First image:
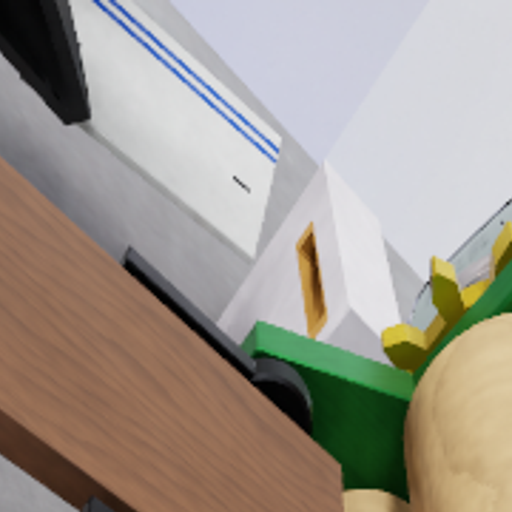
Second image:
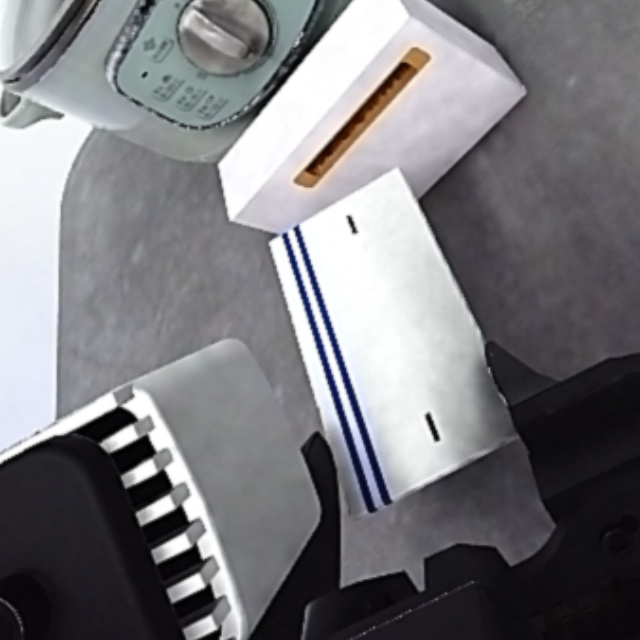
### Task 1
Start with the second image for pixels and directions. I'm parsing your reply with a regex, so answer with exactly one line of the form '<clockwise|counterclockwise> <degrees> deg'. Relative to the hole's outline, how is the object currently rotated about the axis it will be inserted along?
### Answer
clockwise 21 deg

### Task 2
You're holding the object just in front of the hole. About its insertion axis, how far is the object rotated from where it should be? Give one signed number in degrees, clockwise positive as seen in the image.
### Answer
+21°

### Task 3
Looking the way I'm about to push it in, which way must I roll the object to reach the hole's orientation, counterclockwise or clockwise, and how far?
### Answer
Counterclockwise, 21°.

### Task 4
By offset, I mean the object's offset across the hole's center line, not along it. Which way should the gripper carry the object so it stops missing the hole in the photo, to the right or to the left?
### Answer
It should carry it to the right.

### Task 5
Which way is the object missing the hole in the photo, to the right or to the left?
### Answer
It's missing it to the left.

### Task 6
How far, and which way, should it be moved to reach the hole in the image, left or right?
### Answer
20 mm right

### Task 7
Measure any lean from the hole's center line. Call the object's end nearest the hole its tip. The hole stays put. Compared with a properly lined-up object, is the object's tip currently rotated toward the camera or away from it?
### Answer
The tip is rotated 6° toward the camera.

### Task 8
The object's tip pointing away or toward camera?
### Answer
toward

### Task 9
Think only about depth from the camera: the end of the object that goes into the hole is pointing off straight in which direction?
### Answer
Toward the camera

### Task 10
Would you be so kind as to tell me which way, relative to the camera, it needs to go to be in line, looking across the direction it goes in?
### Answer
Toward the camera
